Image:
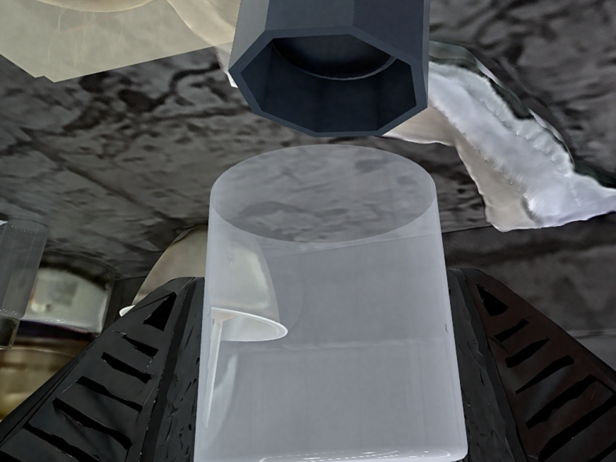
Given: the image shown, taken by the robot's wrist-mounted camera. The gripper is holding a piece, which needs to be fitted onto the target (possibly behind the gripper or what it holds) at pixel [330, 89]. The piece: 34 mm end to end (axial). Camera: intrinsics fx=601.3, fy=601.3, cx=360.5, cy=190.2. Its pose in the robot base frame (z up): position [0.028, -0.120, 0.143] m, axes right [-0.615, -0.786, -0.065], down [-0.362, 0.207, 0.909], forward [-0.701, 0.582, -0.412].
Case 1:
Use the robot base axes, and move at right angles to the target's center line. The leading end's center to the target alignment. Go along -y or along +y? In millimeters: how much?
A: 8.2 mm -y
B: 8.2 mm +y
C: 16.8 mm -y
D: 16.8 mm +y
A
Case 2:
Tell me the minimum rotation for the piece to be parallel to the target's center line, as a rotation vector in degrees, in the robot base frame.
[-7, 3, 0]
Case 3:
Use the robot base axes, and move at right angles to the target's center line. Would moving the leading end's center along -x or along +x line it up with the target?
+x
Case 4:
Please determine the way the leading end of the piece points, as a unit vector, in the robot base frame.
[0.05, 0.12, -0.99]
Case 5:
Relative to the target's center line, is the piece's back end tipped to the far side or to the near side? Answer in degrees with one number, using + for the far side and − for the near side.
-2.7
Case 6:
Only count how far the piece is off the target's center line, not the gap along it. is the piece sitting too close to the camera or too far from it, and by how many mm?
too far from the camera, 12.7 mm
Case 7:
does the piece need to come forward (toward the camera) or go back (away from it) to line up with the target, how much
forward, 12.7 mm
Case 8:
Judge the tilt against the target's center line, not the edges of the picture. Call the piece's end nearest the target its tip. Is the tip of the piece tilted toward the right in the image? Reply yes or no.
no
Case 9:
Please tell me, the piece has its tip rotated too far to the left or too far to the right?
Too far to the left.
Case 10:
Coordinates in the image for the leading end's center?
[324, 201]
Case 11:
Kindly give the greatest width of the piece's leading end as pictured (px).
225 px
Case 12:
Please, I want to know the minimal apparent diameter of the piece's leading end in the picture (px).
98 px
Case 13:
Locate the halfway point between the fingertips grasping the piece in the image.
[327, 280]
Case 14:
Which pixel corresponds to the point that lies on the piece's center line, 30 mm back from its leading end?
[331, 429]
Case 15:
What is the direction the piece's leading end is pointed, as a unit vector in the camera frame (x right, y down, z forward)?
[-0.06, -0.89, 0.44]
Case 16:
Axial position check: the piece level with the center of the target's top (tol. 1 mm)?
no
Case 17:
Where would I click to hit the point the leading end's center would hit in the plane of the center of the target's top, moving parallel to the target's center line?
[330, 138]
